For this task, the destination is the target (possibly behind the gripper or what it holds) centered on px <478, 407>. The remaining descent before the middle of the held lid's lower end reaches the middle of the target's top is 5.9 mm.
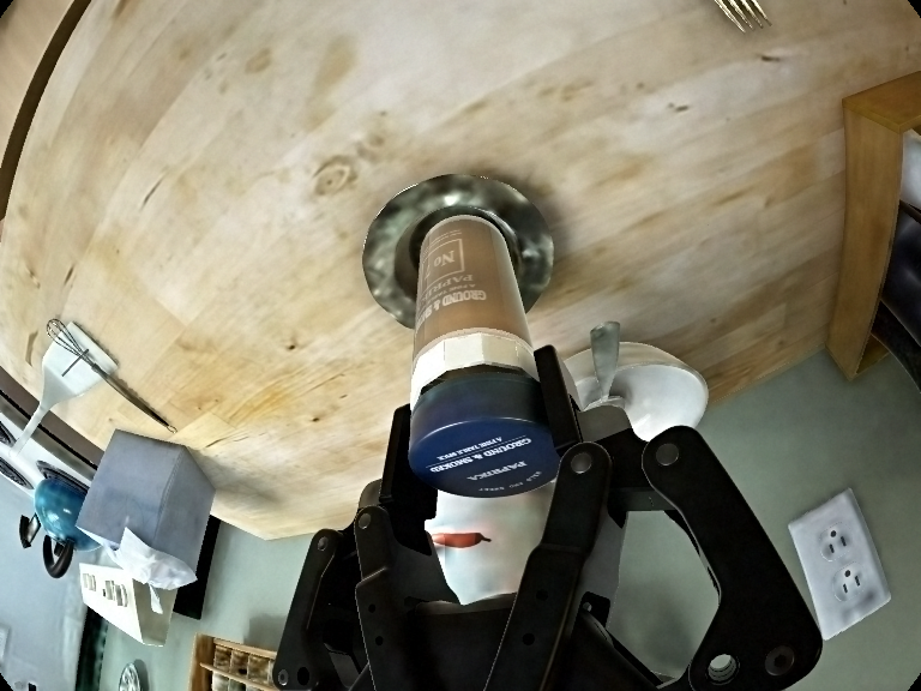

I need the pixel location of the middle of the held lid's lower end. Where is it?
(488, 424)
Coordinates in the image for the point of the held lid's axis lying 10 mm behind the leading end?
(489, 449)
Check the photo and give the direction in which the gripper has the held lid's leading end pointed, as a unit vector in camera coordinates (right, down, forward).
[0.02, -0.69, 0.73]
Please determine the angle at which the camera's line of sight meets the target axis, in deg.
52.8°
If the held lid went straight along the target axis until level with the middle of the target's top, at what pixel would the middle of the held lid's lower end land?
(487, 410)
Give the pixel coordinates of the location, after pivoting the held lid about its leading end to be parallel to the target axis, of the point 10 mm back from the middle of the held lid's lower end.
(491, 449)
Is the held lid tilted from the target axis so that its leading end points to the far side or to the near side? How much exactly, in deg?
Far side, 0.4°
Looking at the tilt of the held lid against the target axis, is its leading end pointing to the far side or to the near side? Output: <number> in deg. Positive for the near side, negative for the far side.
-0.4
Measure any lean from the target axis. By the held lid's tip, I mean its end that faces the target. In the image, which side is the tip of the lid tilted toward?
Right
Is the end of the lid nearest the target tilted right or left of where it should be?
right
